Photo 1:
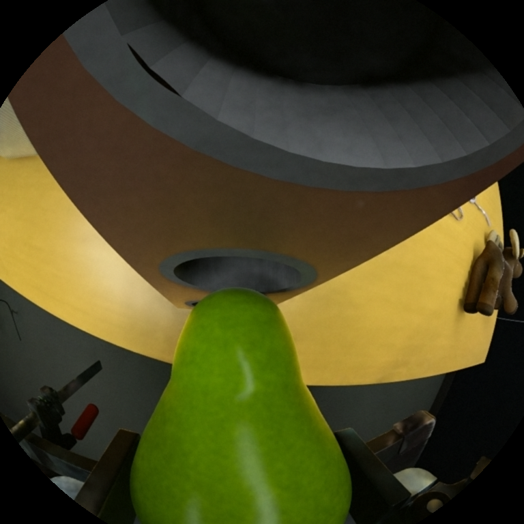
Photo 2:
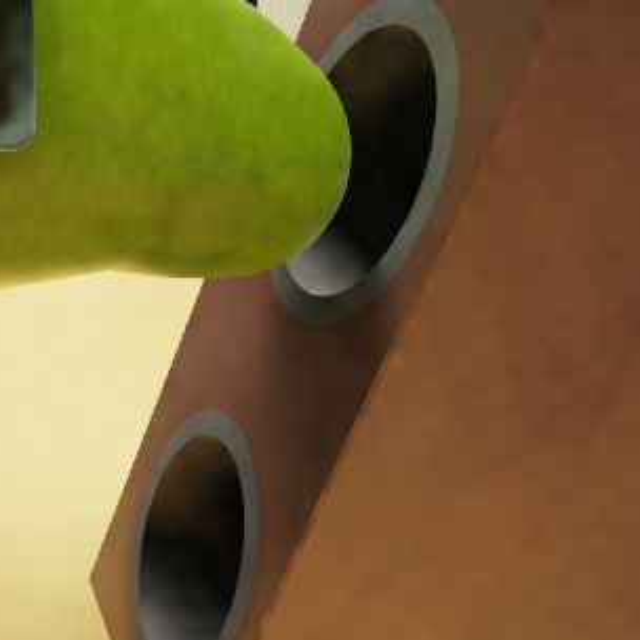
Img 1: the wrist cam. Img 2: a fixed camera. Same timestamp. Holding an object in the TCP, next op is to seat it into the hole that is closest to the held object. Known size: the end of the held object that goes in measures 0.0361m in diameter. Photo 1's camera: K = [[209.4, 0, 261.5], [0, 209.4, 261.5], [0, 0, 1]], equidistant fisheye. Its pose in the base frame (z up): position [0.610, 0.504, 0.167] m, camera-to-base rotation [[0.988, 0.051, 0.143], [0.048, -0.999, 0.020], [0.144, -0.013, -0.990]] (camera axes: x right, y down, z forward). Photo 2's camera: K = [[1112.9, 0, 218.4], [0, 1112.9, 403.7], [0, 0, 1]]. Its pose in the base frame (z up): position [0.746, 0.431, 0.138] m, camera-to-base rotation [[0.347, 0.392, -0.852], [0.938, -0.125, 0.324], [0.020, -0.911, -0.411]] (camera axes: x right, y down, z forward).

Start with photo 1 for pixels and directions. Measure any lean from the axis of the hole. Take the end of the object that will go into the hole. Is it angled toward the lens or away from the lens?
Away from the lens

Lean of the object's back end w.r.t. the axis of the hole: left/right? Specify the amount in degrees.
right, 1 degree

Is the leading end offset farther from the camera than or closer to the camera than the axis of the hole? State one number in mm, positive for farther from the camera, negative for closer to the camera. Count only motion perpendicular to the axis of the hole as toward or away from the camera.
+4.7

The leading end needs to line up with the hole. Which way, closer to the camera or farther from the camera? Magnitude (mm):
closer, 4.7 mm

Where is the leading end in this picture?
(237, 290)

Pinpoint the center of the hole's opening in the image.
(237, 279)

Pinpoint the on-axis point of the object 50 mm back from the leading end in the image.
(238, 447)

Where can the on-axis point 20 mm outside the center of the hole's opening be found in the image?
(235, 349)

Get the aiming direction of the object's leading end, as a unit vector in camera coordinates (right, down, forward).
[-0.01, -0.92, 0.38]

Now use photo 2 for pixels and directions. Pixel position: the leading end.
(324, 190)

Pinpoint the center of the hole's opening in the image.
(350, 161)

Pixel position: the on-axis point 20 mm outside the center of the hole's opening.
(220, 118)

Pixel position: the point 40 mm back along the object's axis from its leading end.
(49, 87)

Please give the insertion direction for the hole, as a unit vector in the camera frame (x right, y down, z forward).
[0.88, 0.18, 0.43]

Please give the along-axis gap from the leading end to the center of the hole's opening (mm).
2.3 mm

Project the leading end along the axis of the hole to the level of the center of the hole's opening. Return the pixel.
(339, 195)

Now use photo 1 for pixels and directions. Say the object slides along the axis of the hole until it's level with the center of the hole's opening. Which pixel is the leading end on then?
(237, 283)

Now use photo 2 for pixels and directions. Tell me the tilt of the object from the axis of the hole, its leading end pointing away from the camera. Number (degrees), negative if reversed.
+1
